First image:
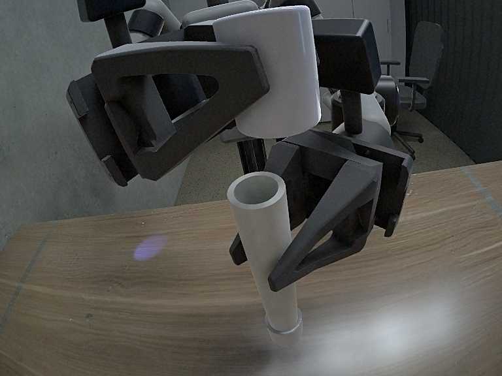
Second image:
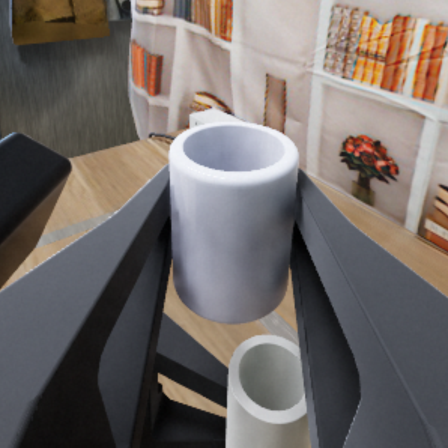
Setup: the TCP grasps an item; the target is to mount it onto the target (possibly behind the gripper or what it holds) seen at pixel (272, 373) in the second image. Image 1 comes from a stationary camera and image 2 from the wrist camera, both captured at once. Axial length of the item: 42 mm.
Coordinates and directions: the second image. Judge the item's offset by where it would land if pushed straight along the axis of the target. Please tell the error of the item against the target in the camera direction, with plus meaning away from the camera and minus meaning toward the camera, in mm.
+6.2 mm
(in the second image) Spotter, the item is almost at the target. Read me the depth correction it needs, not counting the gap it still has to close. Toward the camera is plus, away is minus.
+6.2 mm
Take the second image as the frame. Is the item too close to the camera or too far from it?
Too far
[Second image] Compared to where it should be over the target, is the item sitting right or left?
left
